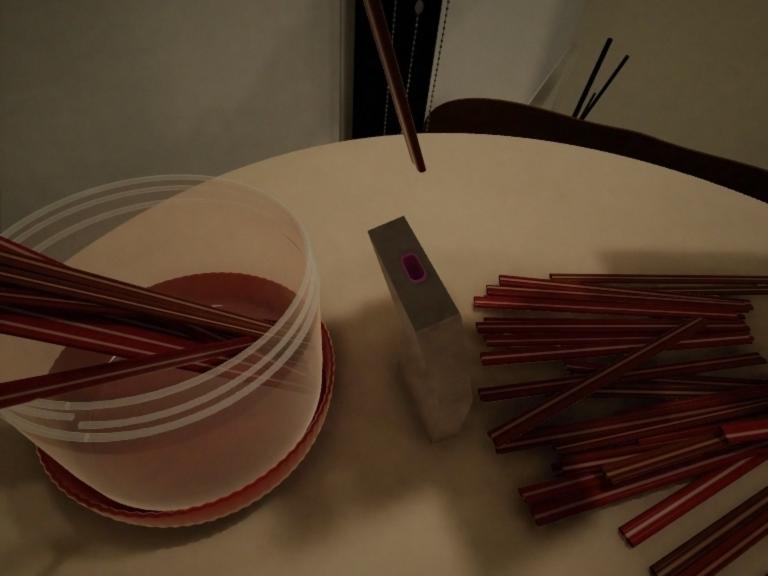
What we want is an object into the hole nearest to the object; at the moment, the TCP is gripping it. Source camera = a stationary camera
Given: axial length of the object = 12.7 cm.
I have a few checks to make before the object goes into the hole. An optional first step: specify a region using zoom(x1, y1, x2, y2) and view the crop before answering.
zoom(300, 40, 600, 340)
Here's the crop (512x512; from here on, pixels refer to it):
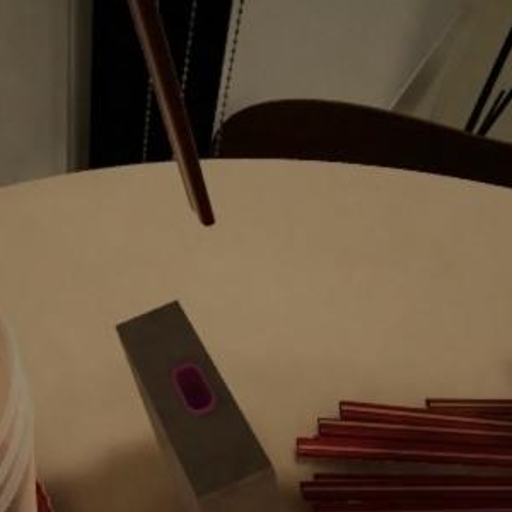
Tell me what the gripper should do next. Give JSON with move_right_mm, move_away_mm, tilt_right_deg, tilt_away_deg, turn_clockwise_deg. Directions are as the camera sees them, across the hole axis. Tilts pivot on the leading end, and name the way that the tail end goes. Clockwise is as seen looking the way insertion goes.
{"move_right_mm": -6.1, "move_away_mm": -8.9, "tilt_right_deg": 4, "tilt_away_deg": 0, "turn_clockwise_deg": 0}
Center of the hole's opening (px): [193, 388]
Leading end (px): [202, 212]
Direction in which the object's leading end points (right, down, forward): [0.29, 0.55, 0.78]
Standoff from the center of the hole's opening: 22 mm
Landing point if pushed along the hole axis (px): [224, 332]
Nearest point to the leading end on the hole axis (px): [162, 272]
